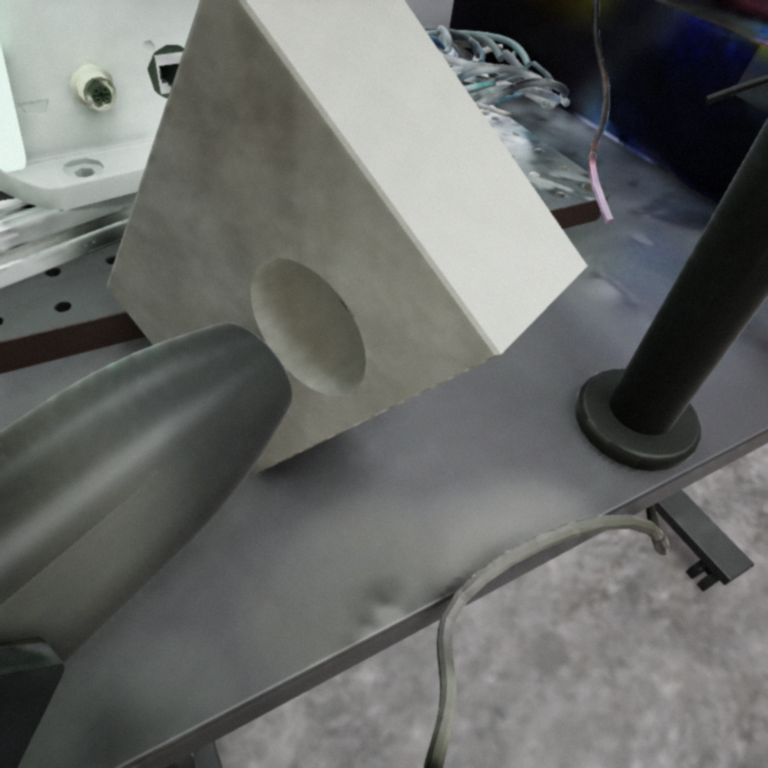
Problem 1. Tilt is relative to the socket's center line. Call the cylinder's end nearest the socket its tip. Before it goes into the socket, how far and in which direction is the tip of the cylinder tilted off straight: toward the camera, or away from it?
2° toward the camera

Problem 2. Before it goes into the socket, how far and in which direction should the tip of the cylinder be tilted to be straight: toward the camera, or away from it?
2° away from the camera

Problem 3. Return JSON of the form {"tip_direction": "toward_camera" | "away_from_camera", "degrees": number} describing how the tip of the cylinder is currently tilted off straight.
{"tip_direction": "toward_camera", "degrees": 2}

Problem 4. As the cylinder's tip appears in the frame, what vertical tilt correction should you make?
Tip tilted down
